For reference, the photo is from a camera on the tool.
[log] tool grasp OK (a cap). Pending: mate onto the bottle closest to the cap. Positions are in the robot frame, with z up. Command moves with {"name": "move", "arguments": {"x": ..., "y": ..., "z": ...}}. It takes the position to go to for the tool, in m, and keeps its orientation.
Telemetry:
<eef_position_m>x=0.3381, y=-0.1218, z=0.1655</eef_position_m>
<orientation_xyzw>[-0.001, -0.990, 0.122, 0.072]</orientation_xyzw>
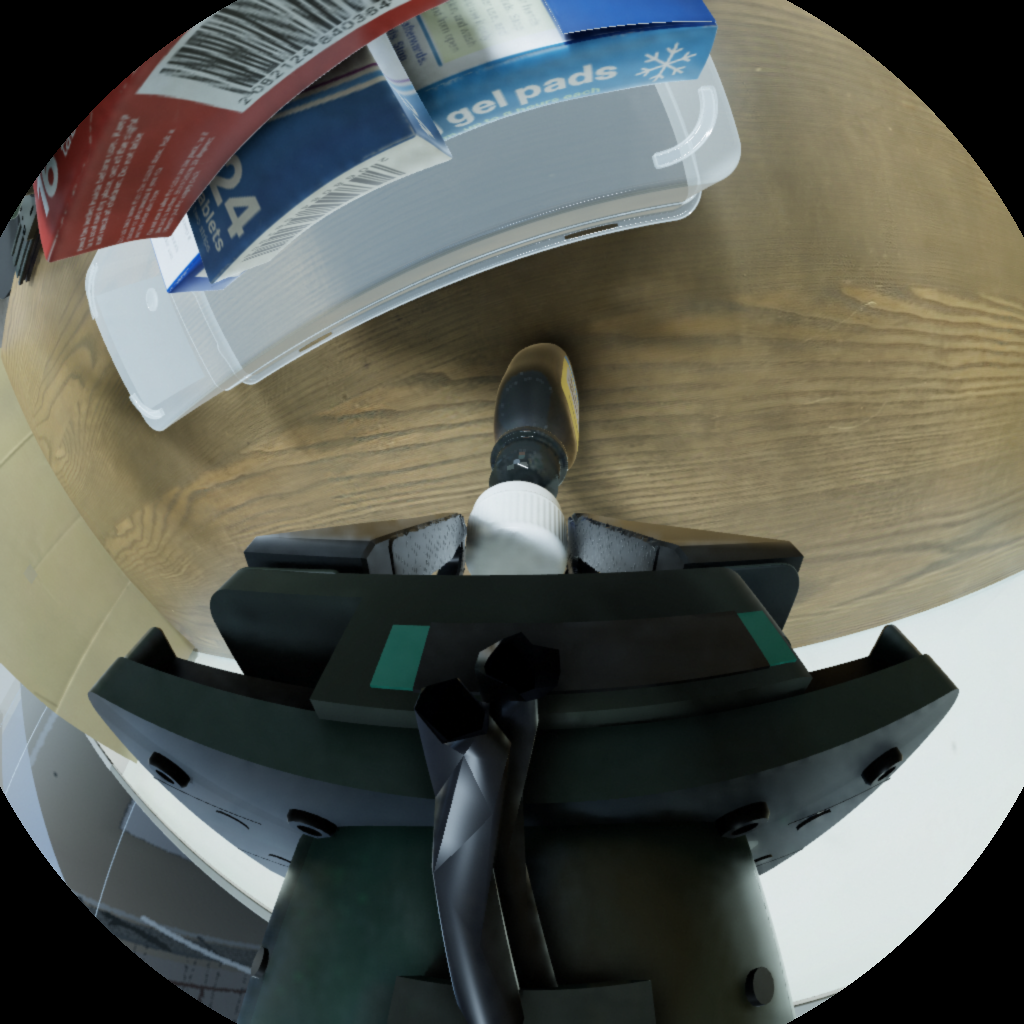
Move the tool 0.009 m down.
{"name": "move", "arguments": {"x": 0.3381, "y": -0.1218, "z": 0.1565}}
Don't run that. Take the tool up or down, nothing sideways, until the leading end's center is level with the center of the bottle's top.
{"name": "move", "arguments": {"x": 0.3381, "y": -0.1218, "z": 0.1521}}
